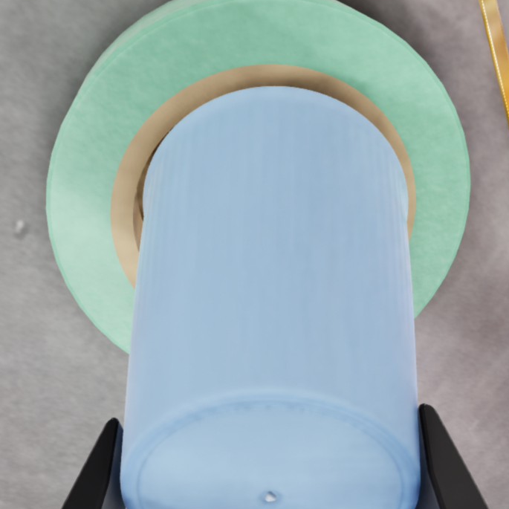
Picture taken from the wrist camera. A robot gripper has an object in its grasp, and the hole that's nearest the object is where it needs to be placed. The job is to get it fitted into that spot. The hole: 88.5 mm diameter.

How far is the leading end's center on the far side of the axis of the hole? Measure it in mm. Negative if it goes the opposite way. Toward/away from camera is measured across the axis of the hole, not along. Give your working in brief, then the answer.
Leading end at [275, 214], hole at [267, 222]
Gap along the axis ≈ 9.1 mm
Pushed straight in, it lands at [271, 203]
Its miss has a component of 16.5 px towards the camera
Scale that way ≈ 2.75 px/mm
Offset = 16.5 / 2.75 = 6.0 mm
So: -6.0
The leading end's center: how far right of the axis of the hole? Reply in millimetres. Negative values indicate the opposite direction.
3.2
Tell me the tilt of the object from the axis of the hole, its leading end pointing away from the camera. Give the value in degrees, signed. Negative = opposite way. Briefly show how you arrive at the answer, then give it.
If it were straight, the object would be seen about 25° from end-on
It's seen about 30° from end-on
Its back end leans 30 - 25 = 5° away from the camera, so its leading end points towards the camera
So: -5
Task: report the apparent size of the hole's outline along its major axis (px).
264
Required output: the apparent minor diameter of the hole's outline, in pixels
240
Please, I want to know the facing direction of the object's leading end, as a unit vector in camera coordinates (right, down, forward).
[0.00, -0.58, 0.81]
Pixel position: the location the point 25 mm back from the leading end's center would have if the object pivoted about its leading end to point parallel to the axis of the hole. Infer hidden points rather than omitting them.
[287, 248]
